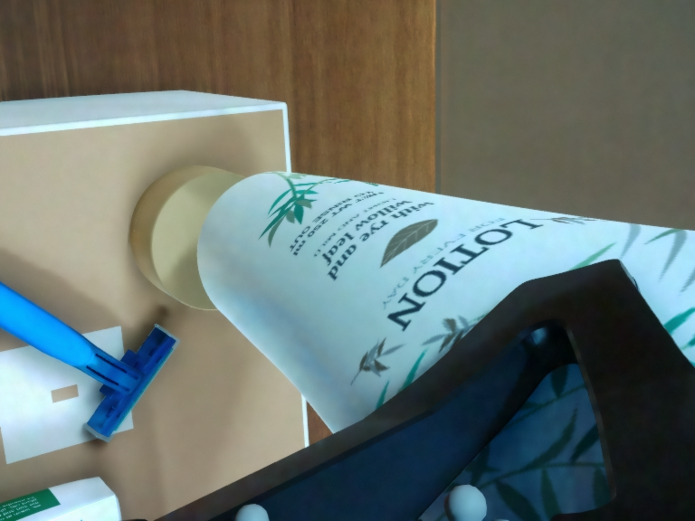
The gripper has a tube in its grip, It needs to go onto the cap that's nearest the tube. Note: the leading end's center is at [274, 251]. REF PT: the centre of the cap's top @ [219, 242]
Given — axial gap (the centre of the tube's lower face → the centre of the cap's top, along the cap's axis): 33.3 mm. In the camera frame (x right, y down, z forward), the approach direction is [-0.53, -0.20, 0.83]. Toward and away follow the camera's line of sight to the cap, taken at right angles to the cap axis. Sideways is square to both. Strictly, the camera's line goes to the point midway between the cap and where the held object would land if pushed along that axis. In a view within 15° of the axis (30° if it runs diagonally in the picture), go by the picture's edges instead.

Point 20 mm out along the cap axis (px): [245, 253]
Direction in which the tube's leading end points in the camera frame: [-0.40, -0.13, 0.91]
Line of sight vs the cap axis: 26 deg
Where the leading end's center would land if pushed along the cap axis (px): [229, 233]
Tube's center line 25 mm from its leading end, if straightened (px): [316, 269]
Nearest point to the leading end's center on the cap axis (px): [264, 262]
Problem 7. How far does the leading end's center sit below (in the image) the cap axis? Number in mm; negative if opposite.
-4.2
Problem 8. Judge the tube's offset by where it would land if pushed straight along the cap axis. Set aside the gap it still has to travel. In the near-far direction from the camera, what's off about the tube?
It's too far from the camera.
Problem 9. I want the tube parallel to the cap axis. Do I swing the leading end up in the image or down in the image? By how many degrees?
0 deg
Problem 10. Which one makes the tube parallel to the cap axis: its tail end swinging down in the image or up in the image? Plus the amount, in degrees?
0 deg
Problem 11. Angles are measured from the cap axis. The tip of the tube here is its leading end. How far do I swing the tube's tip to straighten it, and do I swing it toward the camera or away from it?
9°, toward the camera
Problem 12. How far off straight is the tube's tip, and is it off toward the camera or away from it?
9°, away from the camera
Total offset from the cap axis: 4.6 mm
